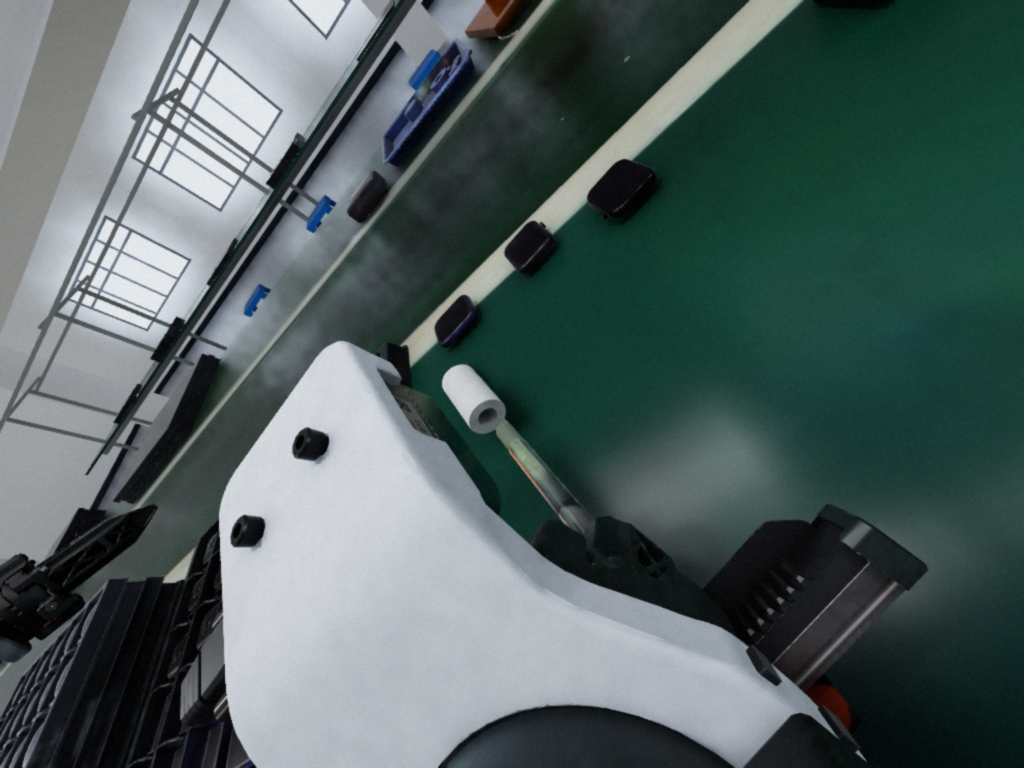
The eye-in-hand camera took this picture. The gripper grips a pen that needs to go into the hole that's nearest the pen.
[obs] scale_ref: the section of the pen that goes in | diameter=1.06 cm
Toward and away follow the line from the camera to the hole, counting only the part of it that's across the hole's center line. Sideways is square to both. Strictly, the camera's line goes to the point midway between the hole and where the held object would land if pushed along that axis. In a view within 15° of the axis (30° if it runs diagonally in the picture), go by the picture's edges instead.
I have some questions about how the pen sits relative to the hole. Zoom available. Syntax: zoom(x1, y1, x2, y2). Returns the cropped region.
zoom(430, 340, 550, 460)
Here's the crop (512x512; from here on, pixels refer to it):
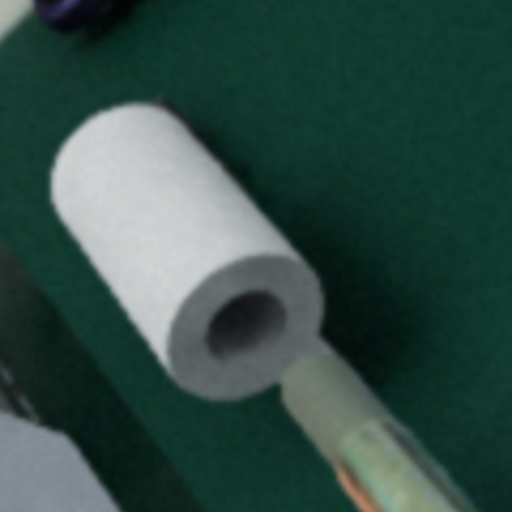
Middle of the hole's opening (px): (246, 328)
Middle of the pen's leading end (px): (310, 377)
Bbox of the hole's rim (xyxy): [206, 290, 286, 365]
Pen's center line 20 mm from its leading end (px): (382, 467)
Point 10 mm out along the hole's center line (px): (277, 366)
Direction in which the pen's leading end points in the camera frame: [-0.47, -0.47, 0.75]
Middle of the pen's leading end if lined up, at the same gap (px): (308, 406)
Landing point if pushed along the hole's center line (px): (247, 300)
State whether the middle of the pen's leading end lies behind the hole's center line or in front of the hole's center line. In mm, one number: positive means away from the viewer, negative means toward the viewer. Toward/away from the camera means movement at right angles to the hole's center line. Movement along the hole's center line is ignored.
-4.0
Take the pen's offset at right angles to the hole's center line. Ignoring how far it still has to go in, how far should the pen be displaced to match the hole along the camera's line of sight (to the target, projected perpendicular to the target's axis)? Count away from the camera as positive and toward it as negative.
+4.0 mm
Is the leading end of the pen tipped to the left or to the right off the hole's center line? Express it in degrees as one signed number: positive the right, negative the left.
-0.1
